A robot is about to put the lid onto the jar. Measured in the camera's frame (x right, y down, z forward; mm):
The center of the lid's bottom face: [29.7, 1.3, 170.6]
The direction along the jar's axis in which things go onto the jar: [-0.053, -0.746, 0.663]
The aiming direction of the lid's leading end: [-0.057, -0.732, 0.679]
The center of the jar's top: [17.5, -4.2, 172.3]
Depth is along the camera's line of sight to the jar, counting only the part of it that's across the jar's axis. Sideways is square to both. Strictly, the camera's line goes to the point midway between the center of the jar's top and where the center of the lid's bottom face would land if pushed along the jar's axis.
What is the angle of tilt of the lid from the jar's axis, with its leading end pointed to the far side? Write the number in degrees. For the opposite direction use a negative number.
1
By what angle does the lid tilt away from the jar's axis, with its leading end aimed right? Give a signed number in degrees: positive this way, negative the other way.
-1
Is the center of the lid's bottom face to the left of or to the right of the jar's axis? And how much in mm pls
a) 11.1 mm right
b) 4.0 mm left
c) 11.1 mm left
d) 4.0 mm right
a
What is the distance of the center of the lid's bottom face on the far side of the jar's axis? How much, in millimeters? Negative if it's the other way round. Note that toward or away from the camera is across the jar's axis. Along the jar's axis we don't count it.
5.0
